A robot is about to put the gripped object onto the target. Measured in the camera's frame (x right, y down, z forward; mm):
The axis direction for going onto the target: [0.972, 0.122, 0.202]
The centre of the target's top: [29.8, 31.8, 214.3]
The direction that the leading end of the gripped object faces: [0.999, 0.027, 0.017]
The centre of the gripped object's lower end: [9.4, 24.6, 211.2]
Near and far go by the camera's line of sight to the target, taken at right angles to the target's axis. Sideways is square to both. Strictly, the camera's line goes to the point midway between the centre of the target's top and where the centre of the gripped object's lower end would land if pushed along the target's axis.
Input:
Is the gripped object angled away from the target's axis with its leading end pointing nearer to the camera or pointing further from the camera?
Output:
Nearer
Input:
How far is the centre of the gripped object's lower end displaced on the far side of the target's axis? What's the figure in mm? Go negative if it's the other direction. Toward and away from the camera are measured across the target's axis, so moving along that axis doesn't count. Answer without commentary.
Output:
1
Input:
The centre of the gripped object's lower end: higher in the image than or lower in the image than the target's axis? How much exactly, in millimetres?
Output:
Higher, 5 mm
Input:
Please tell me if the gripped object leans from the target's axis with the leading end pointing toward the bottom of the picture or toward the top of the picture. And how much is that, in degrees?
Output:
Up, 4°
